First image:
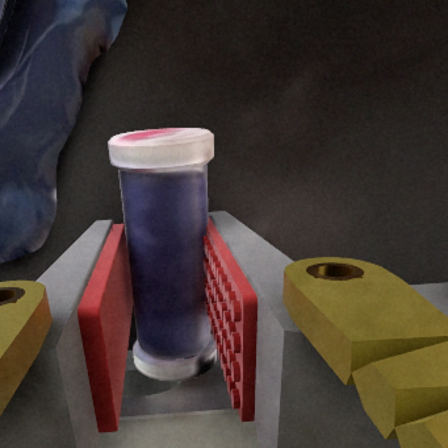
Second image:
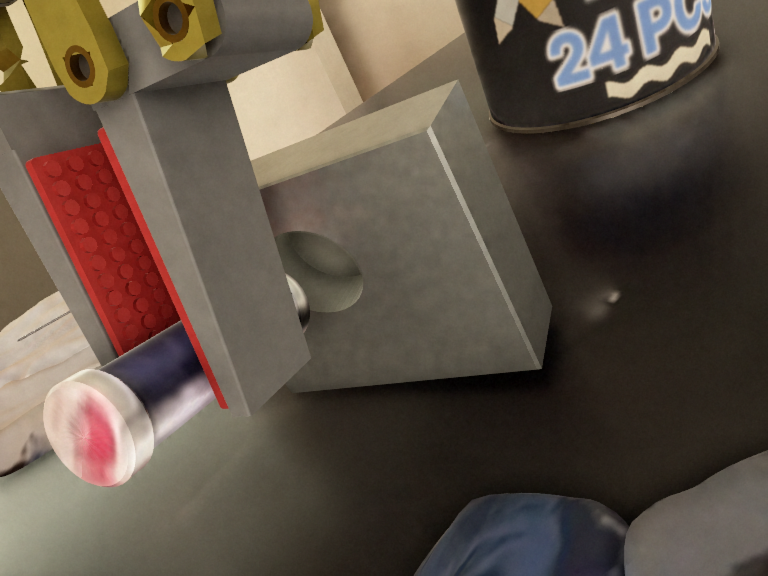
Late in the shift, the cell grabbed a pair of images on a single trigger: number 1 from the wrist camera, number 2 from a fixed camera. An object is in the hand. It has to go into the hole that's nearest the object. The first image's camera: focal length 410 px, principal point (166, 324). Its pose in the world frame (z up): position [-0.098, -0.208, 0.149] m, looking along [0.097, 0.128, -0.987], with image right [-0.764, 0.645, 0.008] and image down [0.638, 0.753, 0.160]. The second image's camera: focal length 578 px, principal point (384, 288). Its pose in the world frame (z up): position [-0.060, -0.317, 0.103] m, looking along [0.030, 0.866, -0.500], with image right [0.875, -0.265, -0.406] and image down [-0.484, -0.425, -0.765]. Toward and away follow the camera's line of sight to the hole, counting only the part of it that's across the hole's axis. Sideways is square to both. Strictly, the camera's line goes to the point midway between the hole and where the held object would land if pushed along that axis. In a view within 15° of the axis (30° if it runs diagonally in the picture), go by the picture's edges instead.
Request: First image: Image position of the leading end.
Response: (175, 359)
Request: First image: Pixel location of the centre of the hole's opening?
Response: (130, 382)
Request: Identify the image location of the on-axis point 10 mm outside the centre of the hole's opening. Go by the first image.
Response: (127, 346)
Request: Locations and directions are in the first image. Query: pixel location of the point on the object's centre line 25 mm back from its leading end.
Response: (170, 278)
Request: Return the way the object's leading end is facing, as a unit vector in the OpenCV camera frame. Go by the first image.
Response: [0.06, 0.85, 0.53]
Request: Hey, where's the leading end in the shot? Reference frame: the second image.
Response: (273, 306)
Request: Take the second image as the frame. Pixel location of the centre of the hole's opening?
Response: (311, 273)
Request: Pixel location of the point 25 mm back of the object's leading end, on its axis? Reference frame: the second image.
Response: (205, 342)
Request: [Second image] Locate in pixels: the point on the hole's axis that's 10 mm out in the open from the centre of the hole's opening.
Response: (294, 300)
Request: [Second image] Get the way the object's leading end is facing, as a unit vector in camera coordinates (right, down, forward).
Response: [0.44, -0.29, 0.85]
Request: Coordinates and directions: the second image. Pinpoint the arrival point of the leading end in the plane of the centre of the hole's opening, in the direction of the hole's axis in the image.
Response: (281, 295)
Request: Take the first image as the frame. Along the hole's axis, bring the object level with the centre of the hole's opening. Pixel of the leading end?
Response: (176, 374)
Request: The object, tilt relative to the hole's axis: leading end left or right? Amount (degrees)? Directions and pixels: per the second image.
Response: 18.0° right
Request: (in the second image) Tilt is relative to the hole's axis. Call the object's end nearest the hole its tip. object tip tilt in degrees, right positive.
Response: 18.0
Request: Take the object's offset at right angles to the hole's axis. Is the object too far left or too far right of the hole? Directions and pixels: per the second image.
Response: left
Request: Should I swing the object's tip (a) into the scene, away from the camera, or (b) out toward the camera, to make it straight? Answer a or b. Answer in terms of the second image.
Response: b
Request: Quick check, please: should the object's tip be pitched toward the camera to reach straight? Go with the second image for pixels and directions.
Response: Yes
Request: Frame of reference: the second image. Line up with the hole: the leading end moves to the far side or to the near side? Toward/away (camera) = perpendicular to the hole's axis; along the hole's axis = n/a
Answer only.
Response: Near side
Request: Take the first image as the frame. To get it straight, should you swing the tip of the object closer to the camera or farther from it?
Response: closer
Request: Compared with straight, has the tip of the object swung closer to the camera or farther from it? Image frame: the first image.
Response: farther
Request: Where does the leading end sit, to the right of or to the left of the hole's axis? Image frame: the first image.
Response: Right
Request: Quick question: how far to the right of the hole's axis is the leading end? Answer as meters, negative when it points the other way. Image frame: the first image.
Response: 0.0128
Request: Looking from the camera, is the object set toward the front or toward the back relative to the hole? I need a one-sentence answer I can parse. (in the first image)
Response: It is set toward the back.
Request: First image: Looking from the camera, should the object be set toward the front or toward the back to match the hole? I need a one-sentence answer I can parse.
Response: It should be set toward the front.
